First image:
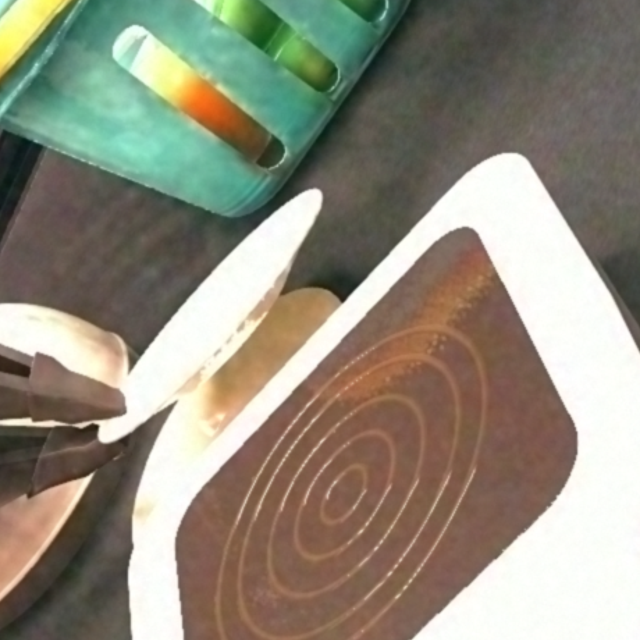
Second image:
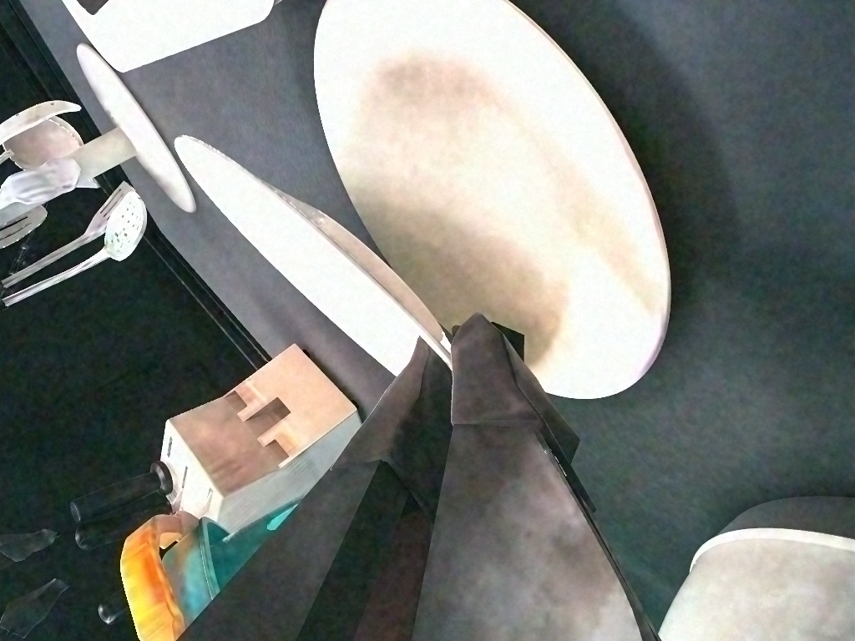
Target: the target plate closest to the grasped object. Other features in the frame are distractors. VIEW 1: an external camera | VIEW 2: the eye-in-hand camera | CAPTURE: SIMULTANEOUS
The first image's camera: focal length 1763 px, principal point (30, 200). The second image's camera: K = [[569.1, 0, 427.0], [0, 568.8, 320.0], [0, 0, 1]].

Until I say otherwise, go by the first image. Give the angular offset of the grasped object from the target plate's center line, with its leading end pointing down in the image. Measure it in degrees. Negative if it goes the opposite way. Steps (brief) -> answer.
Leading end at (230, 334)
10 mm back along its center line: (205, 312)
If it were straight, that would be at (204, 316)
The difference has a component of 3.9 px up in the image
At about 3.39 px/mm, that's 3.9 / 3.39 = 1.2 mm
Its tail end leans asin(1.2 / 10) = 7° that way, so its leading end points down in the image
Answer: +7
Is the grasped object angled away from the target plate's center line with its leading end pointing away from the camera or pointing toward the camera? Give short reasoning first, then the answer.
Leading end at (230, 334)
10 mm back along its center line: (205, 312)
If it were straight, that would be at (204, 316)
The difference has a component of 2.4 px away from the camera
At about 1.21 px/mm, that's 2.4 / 1.21 = 2.0 mm
Its tail end leans asin(2.0 / 10) = 12° that way, so its leading end points toward the camera
Answer: toward
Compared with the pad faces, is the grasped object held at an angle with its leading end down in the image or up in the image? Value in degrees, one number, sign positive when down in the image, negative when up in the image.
+43
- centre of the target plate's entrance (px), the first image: (233, 426)
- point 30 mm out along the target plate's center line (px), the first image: (154, 373)
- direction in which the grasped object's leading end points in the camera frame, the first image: [0.75, 0.66, 0.04]
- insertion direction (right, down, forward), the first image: [0.80, 0.55, 0.24]
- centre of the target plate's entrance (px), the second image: (457, 218)
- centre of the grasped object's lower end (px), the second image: (368, 277)
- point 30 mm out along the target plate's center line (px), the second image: (347, 298)
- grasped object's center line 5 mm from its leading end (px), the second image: (354, 292)
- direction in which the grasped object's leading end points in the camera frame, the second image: [0.65, -0.73, 0.19]
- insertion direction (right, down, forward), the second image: [0.73, -0.58, 0.35]
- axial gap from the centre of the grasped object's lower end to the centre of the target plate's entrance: 16.6 mm
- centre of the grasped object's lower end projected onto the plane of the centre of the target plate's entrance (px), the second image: (419, 240)
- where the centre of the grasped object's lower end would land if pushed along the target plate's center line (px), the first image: (273, 363)
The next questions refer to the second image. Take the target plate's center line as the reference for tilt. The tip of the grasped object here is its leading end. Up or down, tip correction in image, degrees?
Down 11°
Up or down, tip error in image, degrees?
Up 11°
